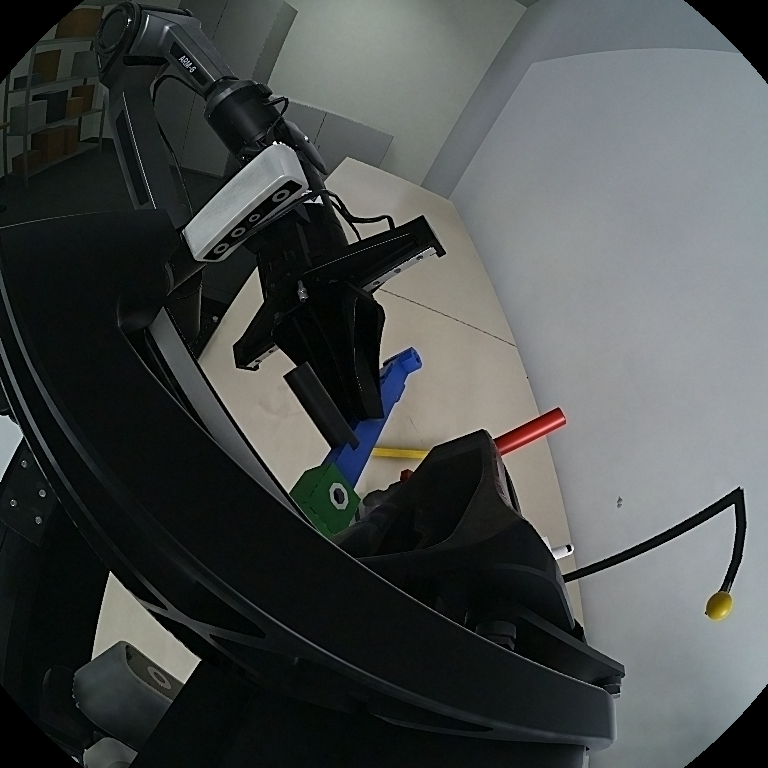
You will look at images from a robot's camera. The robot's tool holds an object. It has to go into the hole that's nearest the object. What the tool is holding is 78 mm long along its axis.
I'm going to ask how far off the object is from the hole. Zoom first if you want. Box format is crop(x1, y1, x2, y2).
crop(290, 440, 400, 550)
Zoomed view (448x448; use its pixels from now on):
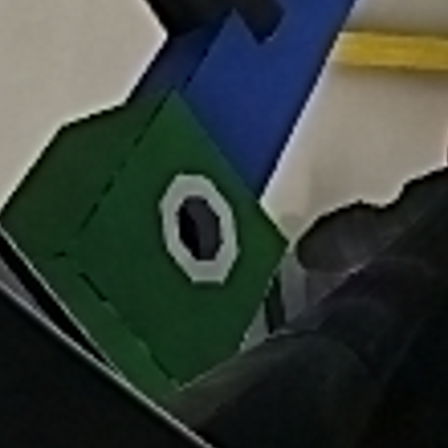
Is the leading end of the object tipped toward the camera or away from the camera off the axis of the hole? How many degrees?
Toward, 8°
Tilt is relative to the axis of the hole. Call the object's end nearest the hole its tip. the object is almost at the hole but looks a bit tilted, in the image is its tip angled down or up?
its tip is angled down.
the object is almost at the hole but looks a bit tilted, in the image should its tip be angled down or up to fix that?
its tip should be angled up.
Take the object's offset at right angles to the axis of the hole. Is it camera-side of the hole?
Yes.
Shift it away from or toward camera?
Away
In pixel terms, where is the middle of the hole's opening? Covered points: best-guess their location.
(199, 228)
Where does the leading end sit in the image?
(302, 256)
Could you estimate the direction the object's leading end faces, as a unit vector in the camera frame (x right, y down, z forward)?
[-0.86, 0.44, 0.26]
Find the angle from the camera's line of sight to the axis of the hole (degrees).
52°
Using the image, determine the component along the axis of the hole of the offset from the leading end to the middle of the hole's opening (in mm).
12.2 mm
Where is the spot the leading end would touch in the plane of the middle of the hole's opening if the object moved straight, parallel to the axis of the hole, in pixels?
(202, 280)
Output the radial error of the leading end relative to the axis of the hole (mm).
5.4 mm
